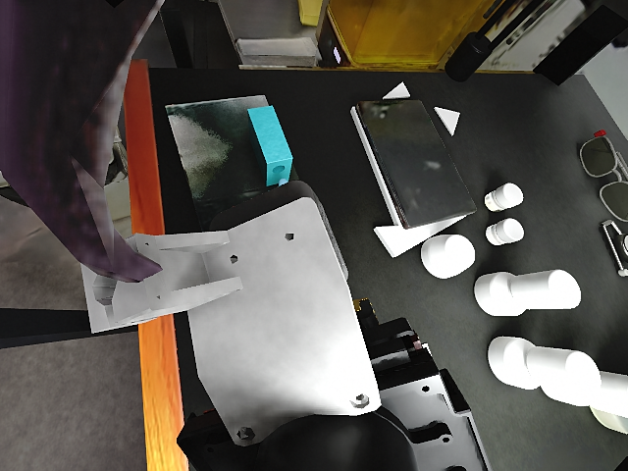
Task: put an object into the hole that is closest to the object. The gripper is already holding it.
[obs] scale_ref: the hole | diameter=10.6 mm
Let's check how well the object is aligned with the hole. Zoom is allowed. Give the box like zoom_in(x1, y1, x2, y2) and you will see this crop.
zoom_in(230, 140, 330, 240)
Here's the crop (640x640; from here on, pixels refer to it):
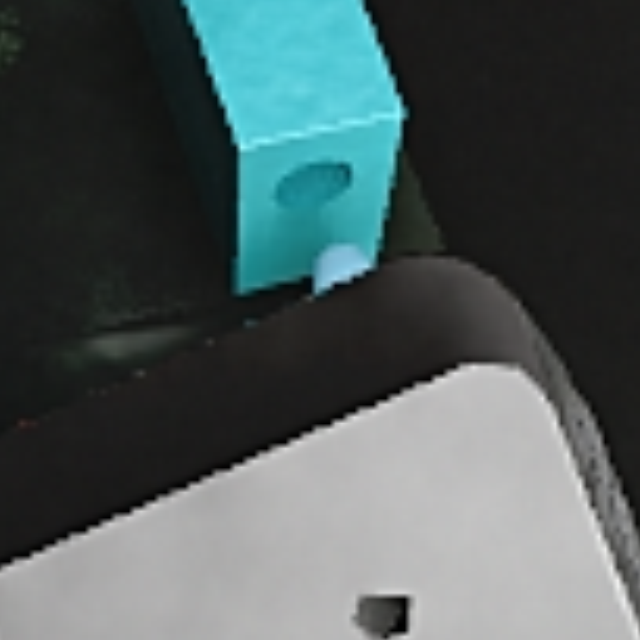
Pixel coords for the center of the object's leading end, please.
(336, 259)
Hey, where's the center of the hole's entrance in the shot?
(313, 184)
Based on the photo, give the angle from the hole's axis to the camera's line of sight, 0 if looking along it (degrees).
61°
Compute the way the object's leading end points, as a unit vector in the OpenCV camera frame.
[-0.35, -0.92, 0.19]
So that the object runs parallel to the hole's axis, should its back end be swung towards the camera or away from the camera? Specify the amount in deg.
Towards, 2°
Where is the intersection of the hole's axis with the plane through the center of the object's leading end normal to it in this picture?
(336, 247)
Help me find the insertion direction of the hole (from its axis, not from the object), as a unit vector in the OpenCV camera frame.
[-0.35, -0.91, 0.21]
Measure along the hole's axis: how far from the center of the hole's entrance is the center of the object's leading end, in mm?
9 mm
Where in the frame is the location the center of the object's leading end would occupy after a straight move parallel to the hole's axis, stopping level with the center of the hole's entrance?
(314, 197)
